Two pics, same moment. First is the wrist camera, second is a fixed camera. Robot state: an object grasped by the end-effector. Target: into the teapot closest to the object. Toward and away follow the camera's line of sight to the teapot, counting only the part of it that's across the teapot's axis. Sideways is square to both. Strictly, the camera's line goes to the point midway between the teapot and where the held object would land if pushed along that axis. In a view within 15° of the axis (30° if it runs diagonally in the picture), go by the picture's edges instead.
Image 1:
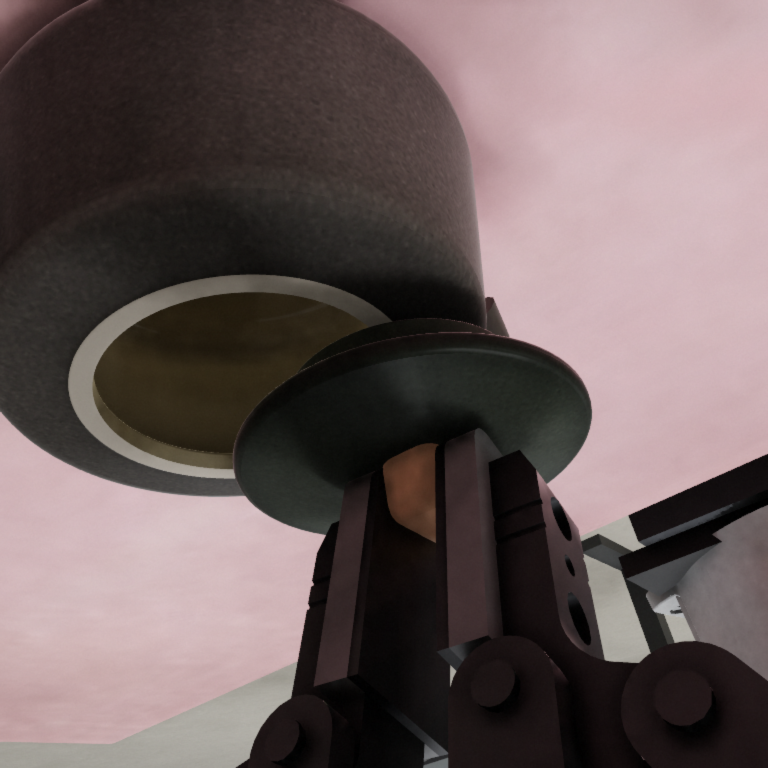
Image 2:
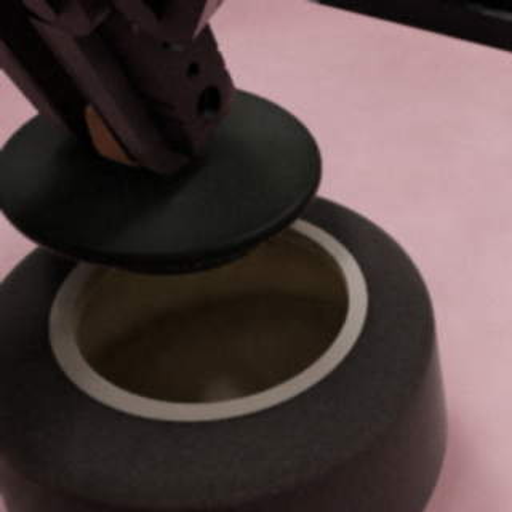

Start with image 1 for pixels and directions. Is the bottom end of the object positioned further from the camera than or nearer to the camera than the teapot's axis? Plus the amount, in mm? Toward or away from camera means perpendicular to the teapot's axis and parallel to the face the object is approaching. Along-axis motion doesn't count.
further, 3.6 mm

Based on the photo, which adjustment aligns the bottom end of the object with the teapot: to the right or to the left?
left

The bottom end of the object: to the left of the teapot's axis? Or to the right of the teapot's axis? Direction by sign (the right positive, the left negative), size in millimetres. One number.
+26.7

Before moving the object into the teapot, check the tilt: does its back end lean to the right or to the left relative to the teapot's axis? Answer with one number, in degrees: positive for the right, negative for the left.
-1
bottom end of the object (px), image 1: (403, 395)
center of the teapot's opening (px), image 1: (249, 394)
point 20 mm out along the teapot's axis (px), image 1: (256, 497)
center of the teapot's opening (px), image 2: (218, 298)
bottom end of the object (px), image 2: (180, 208)
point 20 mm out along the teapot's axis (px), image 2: (200, 220)
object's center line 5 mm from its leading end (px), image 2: (175, 189)
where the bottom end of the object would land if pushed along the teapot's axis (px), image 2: (182, 216)
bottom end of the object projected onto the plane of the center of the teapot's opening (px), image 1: (401, 385)

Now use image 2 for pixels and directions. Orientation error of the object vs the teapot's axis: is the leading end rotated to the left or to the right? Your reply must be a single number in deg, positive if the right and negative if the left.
0

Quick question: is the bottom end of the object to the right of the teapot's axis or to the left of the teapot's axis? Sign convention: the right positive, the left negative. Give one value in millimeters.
-3.1

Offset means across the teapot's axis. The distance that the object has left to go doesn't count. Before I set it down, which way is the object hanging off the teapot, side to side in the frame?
Left
